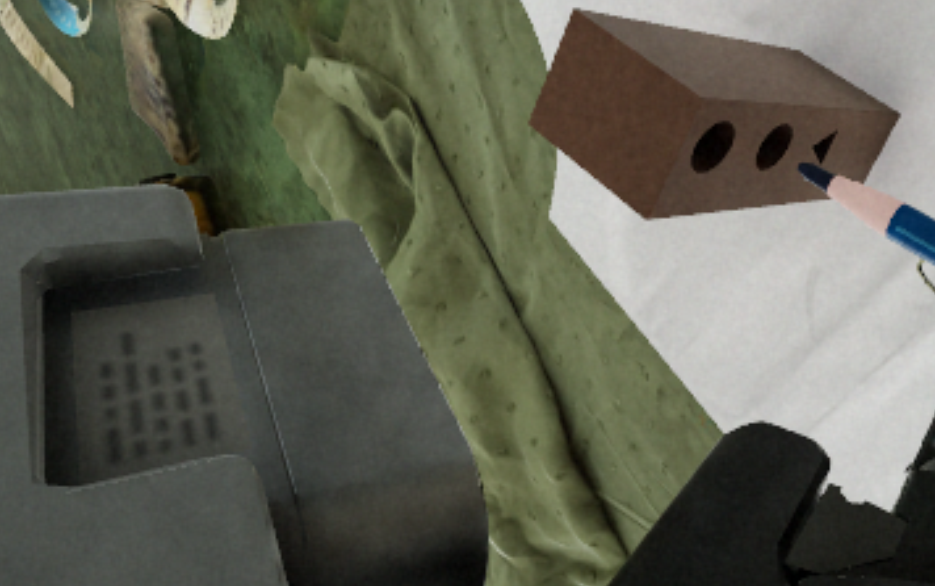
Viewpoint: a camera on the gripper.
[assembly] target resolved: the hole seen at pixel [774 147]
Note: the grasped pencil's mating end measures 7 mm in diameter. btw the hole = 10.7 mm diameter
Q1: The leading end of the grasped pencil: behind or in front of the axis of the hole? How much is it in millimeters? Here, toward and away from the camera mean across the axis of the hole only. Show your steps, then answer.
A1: Leading end at (798, 165), hole at (774, 147)
Gap along the axis ≈ 10.5 mm
Pushed straight in, it lands at (757, 136)
Its miss has a component of 19.9 px toward the viewer
Scale that way ≈ 2.45 px/mm
Offset = 19.9 / 2.45 = 8.1 mm
Answer: In front, 8.1 mm
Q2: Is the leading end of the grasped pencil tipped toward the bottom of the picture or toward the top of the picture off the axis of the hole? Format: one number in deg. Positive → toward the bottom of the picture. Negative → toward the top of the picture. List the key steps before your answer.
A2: Leading end at (798, 165)
20 mm back along its center line: (889, 216)
If it were straight, that would be at (883, 224)
The difference has a component of 10.0 px toward the top of the picture
At about 5.73 px/mm, that's 10.0 / 5.73 = 1.7 mm
Its tail end leans asin(1.7 / 20) = 5° that way, so its leading end points toward the bottom of the picture
Answer: 5
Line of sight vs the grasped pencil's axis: 66°
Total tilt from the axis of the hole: 5°
